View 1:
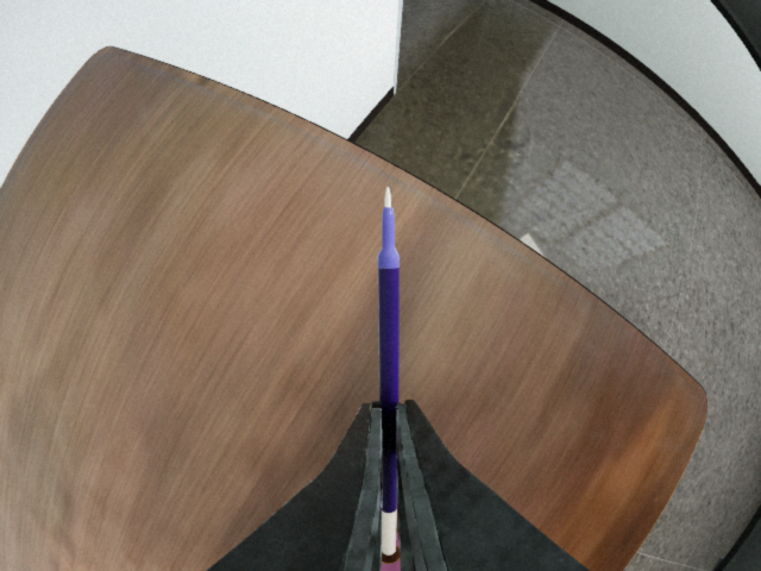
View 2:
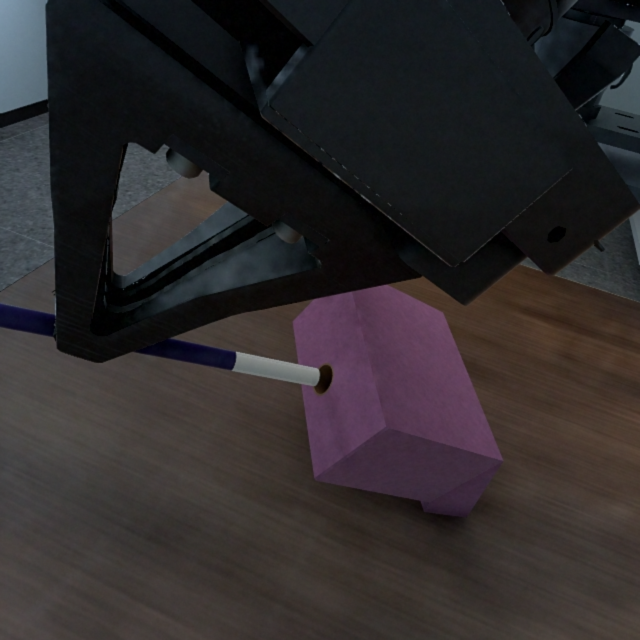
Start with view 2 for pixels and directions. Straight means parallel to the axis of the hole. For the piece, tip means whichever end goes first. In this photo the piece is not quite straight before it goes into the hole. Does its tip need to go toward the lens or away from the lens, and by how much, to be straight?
Away from the lens, 6°
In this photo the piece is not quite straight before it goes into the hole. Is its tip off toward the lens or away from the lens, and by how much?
Toward the lens, 6°
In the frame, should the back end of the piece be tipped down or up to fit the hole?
up
